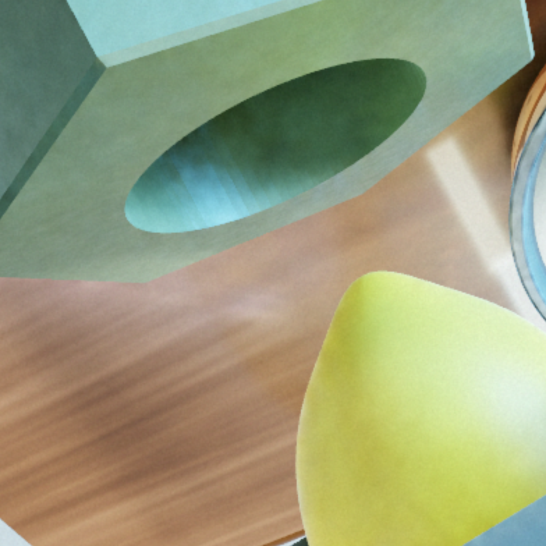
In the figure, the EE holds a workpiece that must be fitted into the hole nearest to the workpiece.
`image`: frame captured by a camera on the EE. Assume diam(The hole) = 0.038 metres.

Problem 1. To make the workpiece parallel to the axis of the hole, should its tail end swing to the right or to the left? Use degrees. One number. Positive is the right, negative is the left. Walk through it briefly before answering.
Leading end at x=363, y=275
30 mm back along its center line: x=473, y=499
If it were straight, that would be at x=476, y=496
The difference has a component of 4.1 px to the left
At about 8.11 px/mm, that's 4.1 / 8.11 = 0.5 mm
Its tail end leans asin(0.5 / 30) = 1° that way, so its leading end points to the right
Answer: 1
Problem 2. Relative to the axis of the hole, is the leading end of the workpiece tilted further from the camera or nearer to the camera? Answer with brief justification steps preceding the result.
Leading end at x=363, y=275
30 mm back along its center line: x=473, y=499
If it were straight, that would be at x=476, y=496
The difference has a component of 1.4 px nearer to the camera
At about 1.26 px/mm, that's 1.4 / 1.26 = 1.1 mm
Its tail end leans asin(1.1 / 30) = 2° that way, so its leading end points further from the camera
Answer: Further
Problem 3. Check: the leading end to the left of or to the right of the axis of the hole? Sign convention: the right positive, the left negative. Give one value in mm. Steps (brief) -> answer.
Leading end at x=363, y=275, hole at x=282, y=154
Gap along the axis ≈ 16.6 mm
Pushed straight in, it lands at x=297, y=146
Its miss has a component of 16.9 px to the right
Scale that way ≈ 8.54 px/mm
Offset = 16.9 / 8.54 = 2.0 mm
Answer: 2.0
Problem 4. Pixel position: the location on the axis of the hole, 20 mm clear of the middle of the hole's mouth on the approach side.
x=362, y=309
